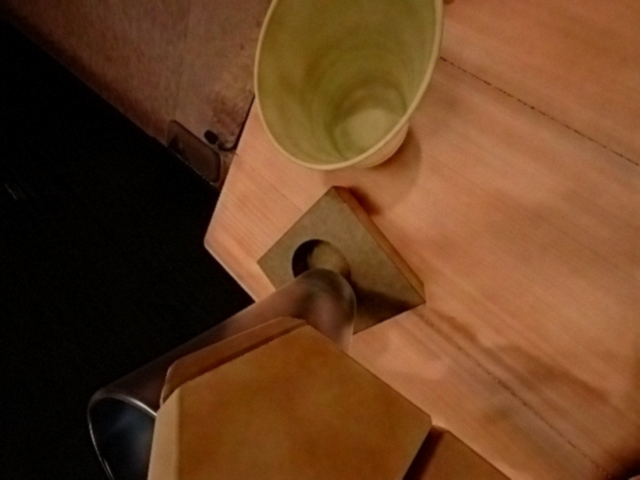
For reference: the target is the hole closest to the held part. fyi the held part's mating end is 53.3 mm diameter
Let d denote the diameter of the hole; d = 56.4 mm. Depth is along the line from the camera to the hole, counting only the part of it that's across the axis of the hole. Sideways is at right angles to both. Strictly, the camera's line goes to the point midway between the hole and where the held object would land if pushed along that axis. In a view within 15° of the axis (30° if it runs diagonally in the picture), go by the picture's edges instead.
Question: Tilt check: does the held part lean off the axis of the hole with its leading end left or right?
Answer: left
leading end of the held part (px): (324, 296)
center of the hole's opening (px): (319, 271)
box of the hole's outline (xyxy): [291, 239, 350, 301]
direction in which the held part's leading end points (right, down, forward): [0.35, -0.23, 0.91]
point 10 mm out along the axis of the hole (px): (314, 275)
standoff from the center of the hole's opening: 20 mm
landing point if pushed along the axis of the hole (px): (334, 285)
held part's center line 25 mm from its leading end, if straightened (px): (309, 316)
